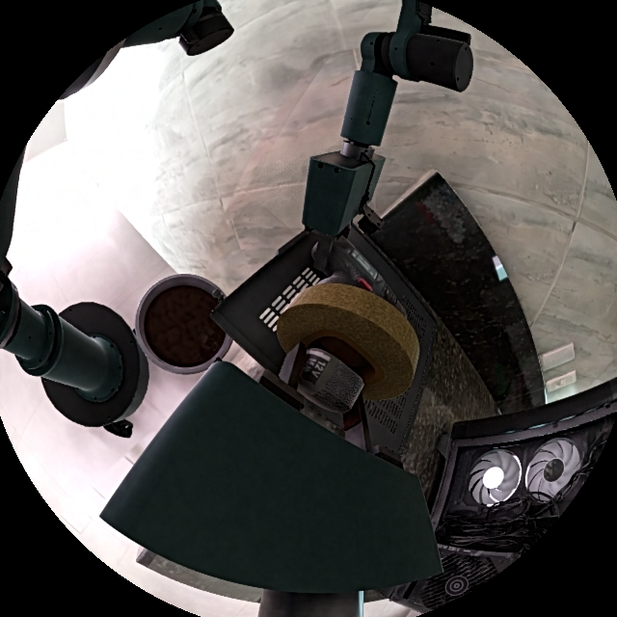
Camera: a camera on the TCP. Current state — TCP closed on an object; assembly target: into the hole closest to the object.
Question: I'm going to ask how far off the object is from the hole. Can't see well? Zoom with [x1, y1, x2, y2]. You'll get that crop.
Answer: [270, 280, 400, 410]
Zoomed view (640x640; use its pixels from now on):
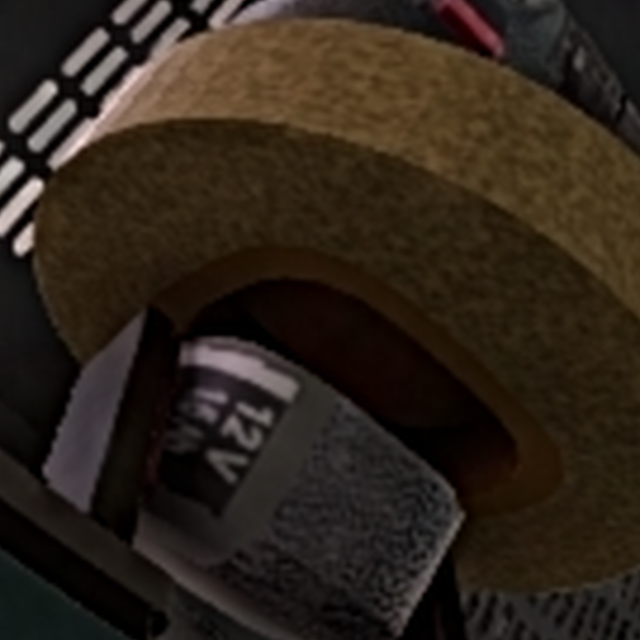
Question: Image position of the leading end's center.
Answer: (308, 430)
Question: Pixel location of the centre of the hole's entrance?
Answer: (340, 406)
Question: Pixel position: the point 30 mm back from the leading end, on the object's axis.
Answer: (212, 583)
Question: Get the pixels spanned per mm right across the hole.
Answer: 6.0
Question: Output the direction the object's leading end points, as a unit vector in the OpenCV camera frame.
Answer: [0.53, -0.73, 0.43]
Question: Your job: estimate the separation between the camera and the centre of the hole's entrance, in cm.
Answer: 18.5 cm
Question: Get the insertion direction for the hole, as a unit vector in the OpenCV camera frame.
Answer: [0.47, -0.64, 0.60]
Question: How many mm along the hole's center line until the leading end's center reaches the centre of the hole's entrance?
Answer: 5.1 mm
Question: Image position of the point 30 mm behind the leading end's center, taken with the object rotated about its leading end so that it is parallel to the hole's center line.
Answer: (224, 580)
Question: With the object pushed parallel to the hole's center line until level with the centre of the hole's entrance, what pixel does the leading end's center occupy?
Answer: (320, 407)
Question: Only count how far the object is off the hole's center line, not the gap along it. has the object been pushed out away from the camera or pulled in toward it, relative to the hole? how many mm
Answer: pushed out away from the camera, 3.4 mm
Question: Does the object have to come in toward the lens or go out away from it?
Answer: in
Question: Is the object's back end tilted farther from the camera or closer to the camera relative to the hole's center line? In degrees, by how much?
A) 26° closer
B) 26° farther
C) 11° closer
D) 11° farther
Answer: D
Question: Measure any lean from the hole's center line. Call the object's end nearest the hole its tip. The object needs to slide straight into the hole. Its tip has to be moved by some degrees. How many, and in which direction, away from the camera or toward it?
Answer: 11 degrees, away from the camera.
